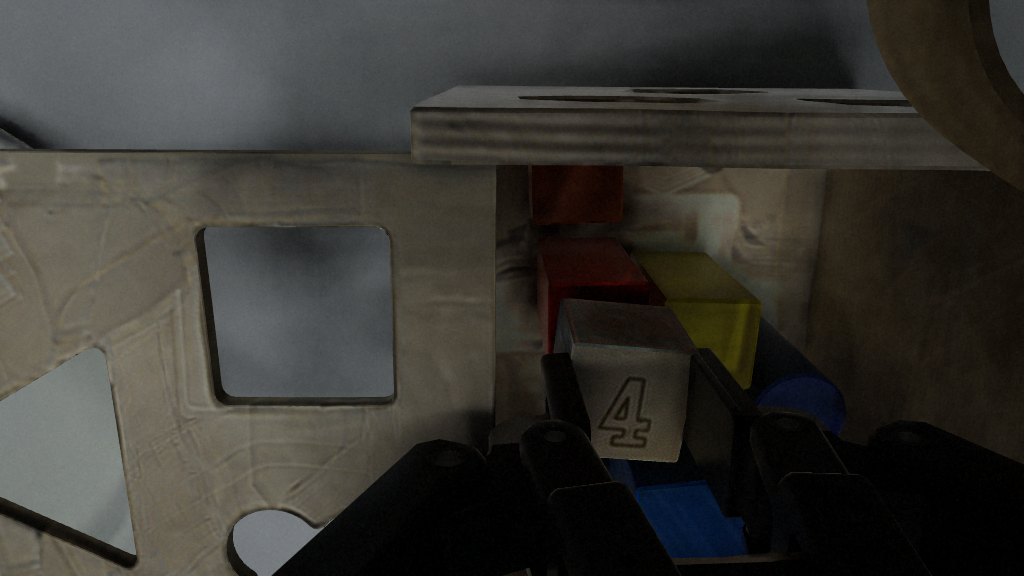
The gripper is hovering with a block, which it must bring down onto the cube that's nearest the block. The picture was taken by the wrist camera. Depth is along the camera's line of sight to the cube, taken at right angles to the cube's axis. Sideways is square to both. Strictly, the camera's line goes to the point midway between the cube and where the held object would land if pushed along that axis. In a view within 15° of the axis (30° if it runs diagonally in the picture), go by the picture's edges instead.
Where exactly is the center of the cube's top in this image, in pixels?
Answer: (598, 330)

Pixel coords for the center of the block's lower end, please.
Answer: (607, 352)

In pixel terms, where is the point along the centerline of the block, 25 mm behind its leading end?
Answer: (625, 399)

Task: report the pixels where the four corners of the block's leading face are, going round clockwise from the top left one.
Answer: (560, 296), (671, 306), (652, 404), (546, 397)

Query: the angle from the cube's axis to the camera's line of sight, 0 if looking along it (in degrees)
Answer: 21.9°

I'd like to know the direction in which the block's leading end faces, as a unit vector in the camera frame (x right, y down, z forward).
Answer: [-0.04, -0.36, 0.93]

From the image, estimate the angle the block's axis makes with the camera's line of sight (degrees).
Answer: 27.7°

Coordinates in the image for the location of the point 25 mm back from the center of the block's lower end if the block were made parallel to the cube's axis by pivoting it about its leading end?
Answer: (624, 393)

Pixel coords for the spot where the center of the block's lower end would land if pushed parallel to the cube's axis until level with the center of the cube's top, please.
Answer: (599, 330)

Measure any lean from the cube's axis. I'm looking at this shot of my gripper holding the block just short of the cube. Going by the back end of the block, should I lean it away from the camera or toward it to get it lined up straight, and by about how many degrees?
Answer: Toward the camera, 3.9°

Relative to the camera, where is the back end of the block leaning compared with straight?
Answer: Away from the camera

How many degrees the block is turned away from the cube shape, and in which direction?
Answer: 6.8° clockwise

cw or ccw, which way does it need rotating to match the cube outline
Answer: ccw

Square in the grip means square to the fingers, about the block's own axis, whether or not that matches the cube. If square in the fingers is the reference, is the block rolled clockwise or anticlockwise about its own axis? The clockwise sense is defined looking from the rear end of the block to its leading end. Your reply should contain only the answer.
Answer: Clockwise

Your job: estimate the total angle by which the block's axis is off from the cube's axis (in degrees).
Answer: 4.0°
